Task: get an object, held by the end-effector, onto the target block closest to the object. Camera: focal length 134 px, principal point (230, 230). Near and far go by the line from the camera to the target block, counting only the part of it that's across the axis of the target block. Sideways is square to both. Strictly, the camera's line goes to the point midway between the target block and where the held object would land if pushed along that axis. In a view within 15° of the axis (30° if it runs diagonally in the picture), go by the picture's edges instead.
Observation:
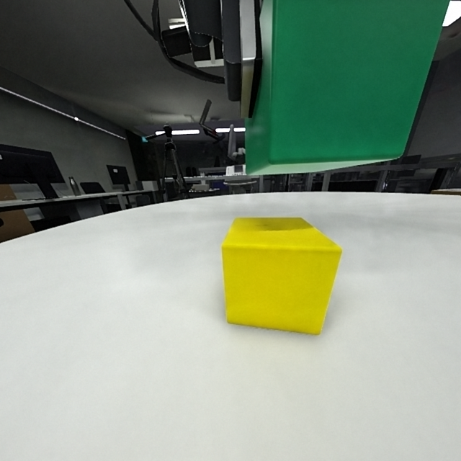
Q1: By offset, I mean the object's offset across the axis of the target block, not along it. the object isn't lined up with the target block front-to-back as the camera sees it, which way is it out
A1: back, away from the camera
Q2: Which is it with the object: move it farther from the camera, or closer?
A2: Move it closer to the camera, 8.6 mm.
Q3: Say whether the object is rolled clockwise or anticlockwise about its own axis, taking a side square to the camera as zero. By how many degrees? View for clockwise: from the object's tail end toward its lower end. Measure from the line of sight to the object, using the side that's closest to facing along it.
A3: 29° anticlockwise
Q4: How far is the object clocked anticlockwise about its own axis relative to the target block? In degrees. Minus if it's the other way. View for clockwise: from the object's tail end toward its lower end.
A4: 13
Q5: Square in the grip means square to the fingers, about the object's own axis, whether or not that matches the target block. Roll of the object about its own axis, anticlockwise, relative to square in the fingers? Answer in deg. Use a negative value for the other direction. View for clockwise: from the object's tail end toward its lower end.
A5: 5
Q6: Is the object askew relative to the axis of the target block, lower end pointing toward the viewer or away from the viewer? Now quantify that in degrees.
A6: 1° toward
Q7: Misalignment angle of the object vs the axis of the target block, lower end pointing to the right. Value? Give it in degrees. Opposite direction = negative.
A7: 1
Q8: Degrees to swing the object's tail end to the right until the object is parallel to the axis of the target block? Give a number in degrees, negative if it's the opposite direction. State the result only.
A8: 1
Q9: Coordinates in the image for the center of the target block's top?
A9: (271, 227)
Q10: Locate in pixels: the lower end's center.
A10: (299, 169)
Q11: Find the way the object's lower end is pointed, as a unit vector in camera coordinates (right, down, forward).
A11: [0.05, 0.95, 0.31]
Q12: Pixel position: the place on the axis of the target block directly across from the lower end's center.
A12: (274, 170)
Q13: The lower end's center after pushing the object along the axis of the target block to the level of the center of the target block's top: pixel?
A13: (293, 224)
